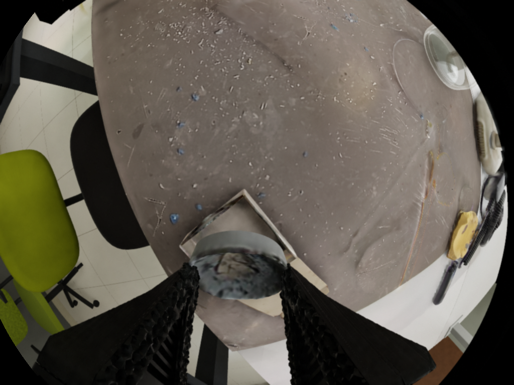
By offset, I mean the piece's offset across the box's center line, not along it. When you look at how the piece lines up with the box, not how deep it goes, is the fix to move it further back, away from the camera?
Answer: Yes
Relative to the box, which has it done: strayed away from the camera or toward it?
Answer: toward
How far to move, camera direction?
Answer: 3.1 mm away from the camera.
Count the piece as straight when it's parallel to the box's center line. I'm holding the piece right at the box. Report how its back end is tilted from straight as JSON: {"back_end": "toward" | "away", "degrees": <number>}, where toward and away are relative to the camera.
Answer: {"back_end": "away", "degrees": 22}
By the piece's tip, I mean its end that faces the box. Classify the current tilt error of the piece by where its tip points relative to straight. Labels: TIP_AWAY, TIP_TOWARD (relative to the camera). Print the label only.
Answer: TIP_TOWARD
